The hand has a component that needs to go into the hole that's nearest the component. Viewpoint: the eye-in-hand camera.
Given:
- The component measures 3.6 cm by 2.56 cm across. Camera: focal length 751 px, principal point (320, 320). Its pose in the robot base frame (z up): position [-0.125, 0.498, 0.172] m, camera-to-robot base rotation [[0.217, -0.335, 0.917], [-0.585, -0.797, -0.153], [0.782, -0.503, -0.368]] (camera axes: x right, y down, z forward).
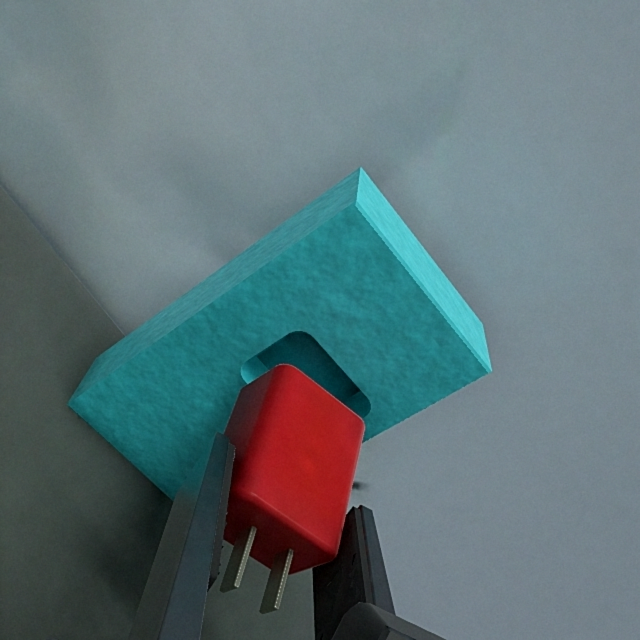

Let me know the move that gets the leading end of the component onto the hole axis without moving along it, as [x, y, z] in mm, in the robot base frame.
[-0.3, 1.2, 1.3]
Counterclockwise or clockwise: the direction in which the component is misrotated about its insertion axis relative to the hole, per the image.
counterclockwise
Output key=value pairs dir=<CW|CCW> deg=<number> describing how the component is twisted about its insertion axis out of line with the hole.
dir=CCW deg=7
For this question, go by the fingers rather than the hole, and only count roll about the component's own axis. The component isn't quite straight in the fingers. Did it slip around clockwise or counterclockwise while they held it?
It slipped around clockwise, 12 degrees.
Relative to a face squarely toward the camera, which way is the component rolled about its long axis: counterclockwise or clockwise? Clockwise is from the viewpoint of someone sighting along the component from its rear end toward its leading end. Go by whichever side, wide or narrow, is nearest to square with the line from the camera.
Clockwise
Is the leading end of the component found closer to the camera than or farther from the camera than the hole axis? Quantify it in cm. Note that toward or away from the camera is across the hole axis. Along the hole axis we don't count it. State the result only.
0.18 cm farther
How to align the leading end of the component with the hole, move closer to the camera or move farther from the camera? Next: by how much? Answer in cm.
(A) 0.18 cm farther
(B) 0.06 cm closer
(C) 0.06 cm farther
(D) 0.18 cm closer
D
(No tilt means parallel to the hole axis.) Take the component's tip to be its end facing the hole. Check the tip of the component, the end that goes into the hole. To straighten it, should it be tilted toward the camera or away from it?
Away from it
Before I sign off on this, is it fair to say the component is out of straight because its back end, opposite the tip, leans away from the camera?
Yes
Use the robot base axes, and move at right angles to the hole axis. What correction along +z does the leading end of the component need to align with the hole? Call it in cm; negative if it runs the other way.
+0.13
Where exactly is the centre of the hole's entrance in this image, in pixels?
(306, 389)
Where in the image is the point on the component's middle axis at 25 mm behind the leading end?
(283, 472)
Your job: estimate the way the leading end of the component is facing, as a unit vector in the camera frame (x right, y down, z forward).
[0.21, -0.68, 0.70]
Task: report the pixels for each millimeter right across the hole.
3.2
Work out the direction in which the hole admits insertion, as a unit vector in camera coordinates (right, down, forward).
[0.09, -0.50, 0.86]
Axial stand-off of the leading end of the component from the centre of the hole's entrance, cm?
0.64 cm
